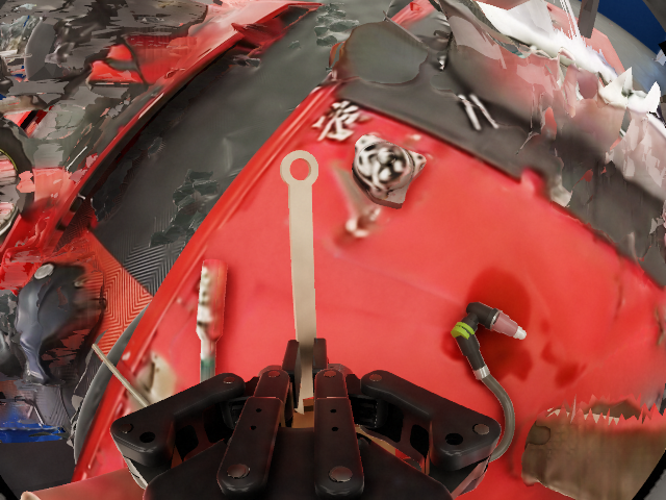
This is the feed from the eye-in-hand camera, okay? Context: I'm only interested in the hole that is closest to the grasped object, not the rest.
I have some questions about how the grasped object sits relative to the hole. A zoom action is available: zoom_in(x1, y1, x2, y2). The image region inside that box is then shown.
zoom_in(190, 260, 390, 460)
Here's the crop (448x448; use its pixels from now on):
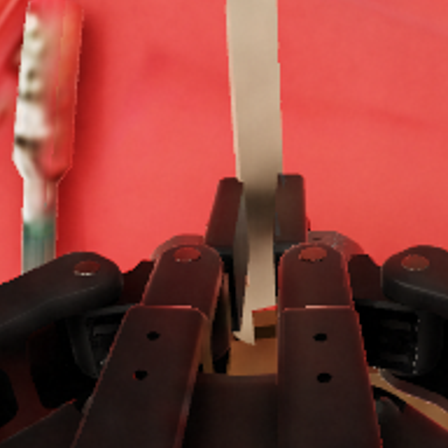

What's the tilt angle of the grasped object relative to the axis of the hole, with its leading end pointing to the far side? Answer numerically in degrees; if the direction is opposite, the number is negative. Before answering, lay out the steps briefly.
If it were straight, the grasped object would be seen about 48° from end-on
It's seen about 49° from end-on
Its tail end leans 49 - 48 = 1° to the far side, so its leading end points to the near side
Final answer: -1

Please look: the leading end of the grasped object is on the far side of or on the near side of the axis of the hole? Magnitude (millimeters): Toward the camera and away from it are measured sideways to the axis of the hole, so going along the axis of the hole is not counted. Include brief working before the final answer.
Leading end at [271, 336], hole at [275, 331]
Gap along the axis ≈ 1.1 mm
Pushed straight in, it lands at [271, 338]
Its miss has a component of 6.7 px to the near side
Scale that way ≈ 2.28 px/mm
Offset = 6.7 / 2.28 = 2.9 mm
Final answer: 2.9 mm to the near side

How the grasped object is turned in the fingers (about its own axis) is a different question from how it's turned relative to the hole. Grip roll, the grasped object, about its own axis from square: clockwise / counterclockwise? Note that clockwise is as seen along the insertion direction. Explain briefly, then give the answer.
Across its leading end, its midline runs from [245, 342] to [296, 329]
Square in the fingers, that would run from [243, 336] to [298, 335]
So it's rolled about 22° counterclockwise
Final answer: counterclockwise

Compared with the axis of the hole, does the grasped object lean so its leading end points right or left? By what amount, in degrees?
8 degrees left

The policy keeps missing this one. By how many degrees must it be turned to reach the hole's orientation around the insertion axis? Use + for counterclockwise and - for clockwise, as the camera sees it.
-22°
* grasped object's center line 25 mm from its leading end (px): [266, 266]
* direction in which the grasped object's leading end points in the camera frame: [0.02, 0.98, 0.18]
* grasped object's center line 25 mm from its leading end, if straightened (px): [252, 269]
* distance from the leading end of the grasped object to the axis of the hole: 3.3 mm
